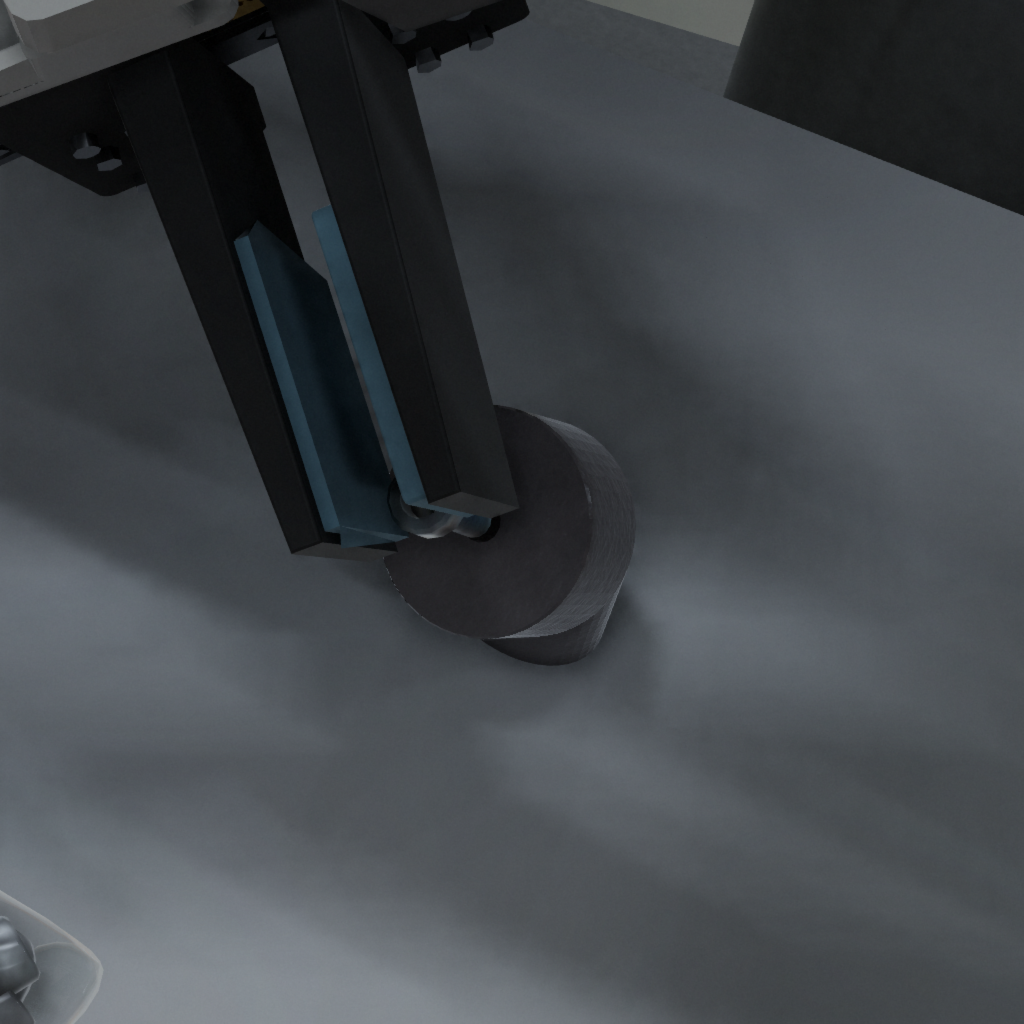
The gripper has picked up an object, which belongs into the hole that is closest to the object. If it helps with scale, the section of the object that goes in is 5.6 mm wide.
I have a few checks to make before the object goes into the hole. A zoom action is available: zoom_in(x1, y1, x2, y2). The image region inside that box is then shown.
zoom_in(440, 470, 540, 570)
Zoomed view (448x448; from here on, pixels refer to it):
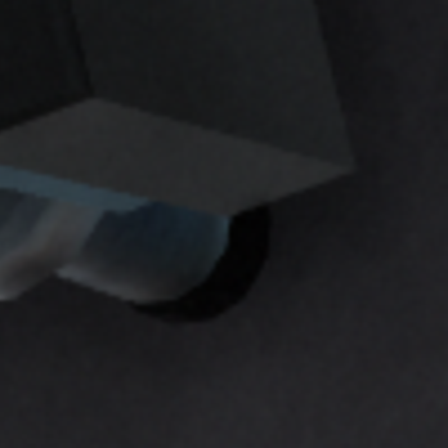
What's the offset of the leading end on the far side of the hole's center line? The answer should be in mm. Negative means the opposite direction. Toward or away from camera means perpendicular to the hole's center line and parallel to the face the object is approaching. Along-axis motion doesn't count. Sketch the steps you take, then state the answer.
Leading end at (153, 221), hole at (183, 229)
Gap along the axis ≈ 2.3 mm
Pushed straight in, it lands at (181, 225)
Its miss has a component of 2.7 px farther from the camera
Scale that way ≈ 27.31 px/mm
Offset = 2.7 / 27.31 = 0.1 mm
Answer: 0.1
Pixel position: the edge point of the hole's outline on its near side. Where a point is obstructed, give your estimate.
(271, 239)
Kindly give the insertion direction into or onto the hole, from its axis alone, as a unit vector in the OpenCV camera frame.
[0.40, 0.05, 0.92]
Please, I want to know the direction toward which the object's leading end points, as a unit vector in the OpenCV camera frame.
[0.26, 0.11, 0.96]
